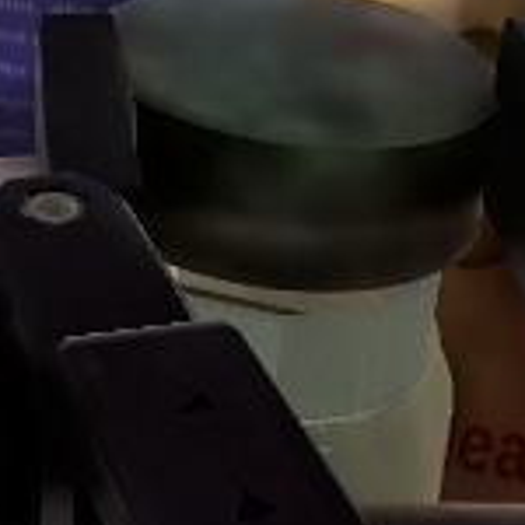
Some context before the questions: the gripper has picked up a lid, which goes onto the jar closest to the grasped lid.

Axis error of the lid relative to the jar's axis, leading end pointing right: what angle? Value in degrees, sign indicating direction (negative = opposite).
0
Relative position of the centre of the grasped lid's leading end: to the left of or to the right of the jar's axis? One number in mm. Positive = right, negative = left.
-0.1
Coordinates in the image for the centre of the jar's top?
(267, 227)
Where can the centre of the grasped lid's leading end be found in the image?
(272, 186)
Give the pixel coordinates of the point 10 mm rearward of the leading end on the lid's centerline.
(283, 102)
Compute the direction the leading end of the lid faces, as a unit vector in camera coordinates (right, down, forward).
[-0.08, 0.94, 0.34]
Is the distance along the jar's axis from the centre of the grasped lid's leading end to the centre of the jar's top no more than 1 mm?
no
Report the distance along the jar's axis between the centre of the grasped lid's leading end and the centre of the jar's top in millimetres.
6.1 mm
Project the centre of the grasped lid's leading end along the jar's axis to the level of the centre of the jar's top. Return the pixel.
(265, 236)
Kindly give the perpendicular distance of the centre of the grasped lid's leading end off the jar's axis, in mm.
2.0
